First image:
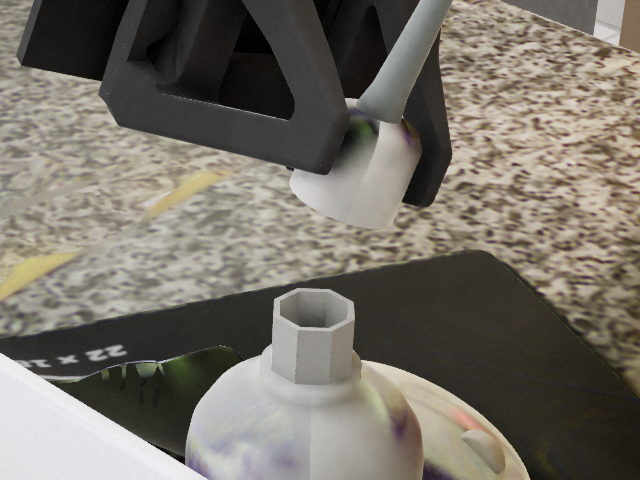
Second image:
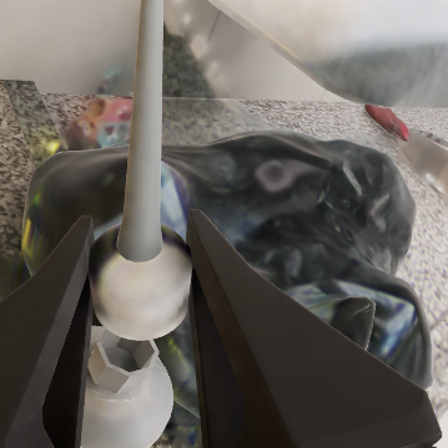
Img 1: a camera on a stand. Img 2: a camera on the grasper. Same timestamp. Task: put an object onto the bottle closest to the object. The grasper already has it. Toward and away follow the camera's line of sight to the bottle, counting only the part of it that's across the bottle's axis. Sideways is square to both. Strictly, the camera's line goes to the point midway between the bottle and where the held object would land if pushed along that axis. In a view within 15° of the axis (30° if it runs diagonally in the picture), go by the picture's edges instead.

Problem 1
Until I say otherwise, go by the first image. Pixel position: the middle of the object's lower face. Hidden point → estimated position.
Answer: [341, 201]

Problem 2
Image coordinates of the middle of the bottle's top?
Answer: [314, 308]

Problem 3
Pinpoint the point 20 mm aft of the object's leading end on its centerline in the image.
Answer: [372, 123]

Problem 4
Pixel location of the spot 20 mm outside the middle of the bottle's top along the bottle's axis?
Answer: [318, 234]

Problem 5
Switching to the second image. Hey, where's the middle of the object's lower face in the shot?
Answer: [140, 300]

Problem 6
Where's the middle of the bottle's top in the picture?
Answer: [128, 348]

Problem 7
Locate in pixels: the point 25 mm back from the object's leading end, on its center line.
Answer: [139, 239]

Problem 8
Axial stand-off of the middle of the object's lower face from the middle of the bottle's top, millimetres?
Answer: 27 mm

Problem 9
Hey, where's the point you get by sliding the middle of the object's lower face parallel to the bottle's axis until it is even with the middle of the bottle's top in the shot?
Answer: [112, 347]

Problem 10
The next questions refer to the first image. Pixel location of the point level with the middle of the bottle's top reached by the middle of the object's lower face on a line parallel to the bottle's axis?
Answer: [334, 305]

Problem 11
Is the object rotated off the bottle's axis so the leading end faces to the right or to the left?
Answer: Left

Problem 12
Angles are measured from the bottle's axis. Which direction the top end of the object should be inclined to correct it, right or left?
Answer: It should be inclined to the left.

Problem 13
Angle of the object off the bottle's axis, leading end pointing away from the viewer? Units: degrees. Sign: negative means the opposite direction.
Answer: -8

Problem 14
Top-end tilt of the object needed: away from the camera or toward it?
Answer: The top end needs tilting 8° toward the camera.

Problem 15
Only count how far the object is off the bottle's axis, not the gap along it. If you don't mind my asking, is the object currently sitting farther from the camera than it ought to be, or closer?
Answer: farther

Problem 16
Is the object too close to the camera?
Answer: No.

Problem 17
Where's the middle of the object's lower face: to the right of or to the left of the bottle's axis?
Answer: Right
